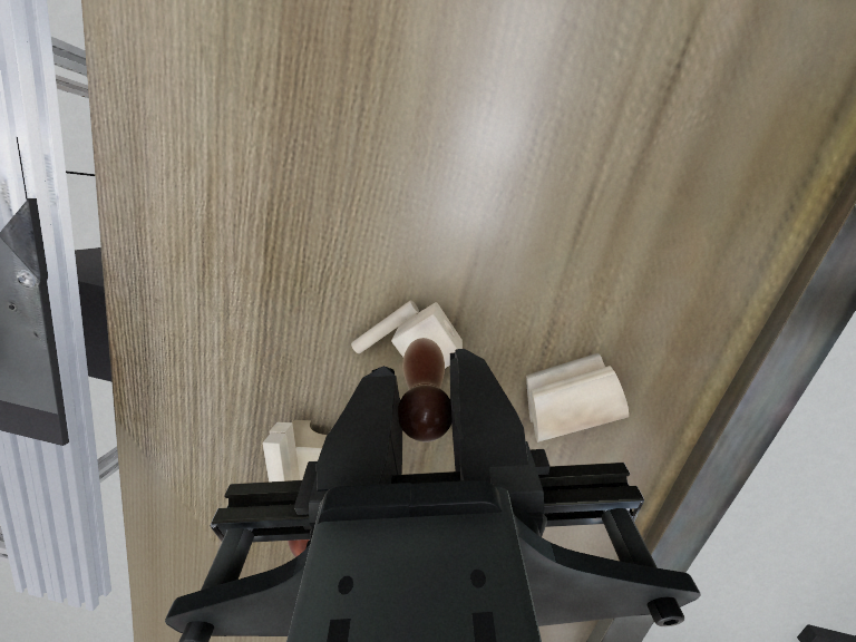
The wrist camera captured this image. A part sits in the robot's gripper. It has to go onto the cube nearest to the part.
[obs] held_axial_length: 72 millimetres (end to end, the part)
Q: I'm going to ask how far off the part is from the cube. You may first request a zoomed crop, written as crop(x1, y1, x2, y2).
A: crop(360, 270, 550, 460)
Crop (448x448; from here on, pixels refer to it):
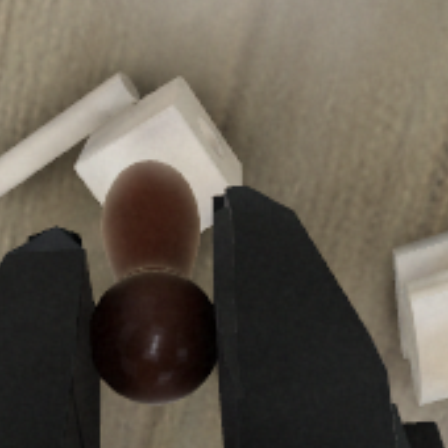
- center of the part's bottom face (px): (149, 198)
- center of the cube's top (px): (157, 188)
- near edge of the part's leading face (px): (159, 159)
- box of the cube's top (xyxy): [71, 105, 244, 265]
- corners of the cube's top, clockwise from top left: (71, 167), (173, 105), (244, 208), (142, 265)
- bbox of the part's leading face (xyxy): [108, 158, 191, 237]
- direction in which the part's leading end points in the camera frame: [-0.02, -0.21, 0.98]
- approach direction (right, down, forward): [0.09, -0.30, 0.95]
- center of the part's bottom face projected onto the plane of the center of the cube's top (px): (158, 166)
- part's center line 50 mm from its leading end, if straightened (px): (116, 325)

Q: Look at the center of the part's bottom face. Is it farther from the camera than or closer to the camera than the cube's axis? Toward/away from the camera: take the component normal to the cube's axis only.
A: closer

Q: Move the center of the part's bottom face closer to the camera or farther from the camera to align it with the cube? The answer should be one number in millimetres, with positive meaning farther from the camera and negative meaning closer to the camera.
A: 5.5

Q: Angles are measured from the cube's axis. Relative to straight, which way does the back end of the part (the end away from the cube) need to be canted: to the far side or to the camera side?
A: Far side

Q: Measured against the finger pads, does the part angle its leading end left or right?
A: left
